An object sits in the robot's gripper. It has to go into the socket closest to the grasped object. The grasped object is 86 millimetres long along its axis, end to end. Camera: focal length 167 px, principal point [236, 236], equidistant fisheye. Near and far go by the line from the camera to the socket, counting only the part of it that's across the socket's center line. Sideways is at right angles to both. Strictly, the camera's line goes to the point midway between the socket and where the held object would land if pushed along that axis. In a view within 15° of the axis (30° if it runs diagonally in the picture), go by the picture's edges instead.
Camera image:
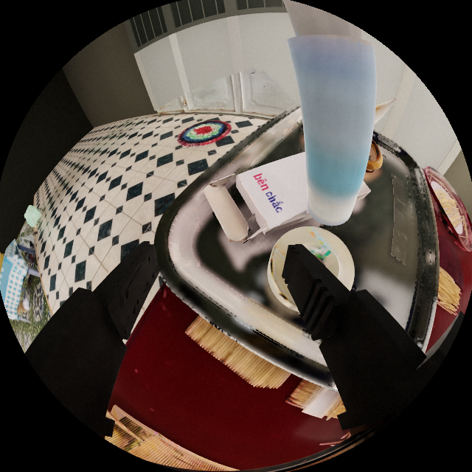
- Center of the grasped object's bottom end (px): [329, 205]
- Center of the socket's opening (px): [315, 265]
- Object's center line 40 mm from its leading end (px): [338, 116]
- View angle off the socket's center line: 27 deg
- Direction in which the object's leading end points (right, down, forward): [0.31, 0.51, 0.80]
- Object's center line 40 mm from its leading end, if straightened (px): [367, 124]
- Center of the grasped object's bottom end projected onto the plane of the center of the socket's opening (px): [313, 233]
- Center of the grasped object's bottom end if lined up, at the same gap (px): [337, 245]

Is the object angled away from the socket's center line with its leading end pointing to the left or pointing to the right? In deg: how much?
Right, 12 deg

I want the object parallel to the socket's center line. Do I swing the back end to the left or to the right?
Right

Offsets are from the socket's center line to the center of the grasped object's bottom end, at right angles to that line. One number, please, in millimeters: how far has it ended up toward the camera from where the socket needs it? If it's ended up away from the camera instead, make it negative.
-14.5 mm

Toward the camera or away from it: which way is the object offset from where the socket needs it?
Away
